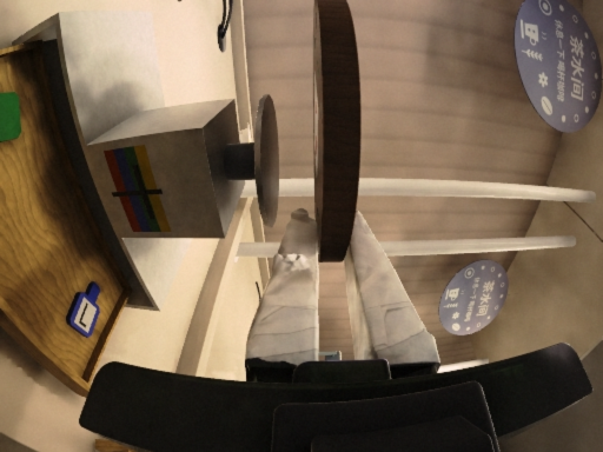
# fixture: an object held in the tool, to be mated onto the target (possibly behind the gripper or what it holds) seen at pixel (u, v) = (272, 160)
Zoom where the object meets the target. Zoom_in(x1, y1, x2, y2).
zoom_in(80, 10, 440, 370)
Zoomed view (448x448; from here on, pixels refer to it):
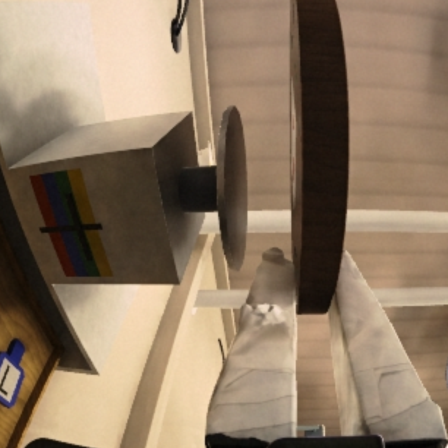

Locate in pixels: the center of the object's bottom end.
(293, 147)

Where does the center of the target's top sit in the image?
(238, 188)

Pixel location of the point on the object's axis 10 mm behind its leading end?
(317, 147)

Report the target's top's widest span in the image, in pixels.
166 px

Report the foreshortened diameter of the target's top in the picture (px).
23 px

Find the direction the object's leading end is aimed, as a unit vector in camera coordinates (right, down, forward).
[-1.00, 0.01, 0.02]

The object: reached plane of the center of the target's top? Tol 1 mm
no

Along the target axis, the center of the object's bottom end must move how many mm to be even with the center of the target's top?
25.2 mm

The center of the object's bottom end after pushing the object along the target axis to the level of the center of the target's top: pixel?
(232, 148)

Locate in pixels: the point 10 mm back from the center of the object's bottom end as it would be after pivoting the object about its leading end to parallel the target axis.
(317, 147)

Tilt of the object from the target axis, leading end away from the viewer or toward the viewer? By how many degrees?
toward, 0.5 degrees

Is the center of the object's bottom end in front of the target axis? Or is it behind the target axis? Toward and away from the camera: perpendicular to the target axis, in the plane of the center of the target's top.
in front

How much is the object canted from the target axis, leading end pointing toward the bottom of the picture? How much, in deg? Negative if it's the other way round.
-0.1
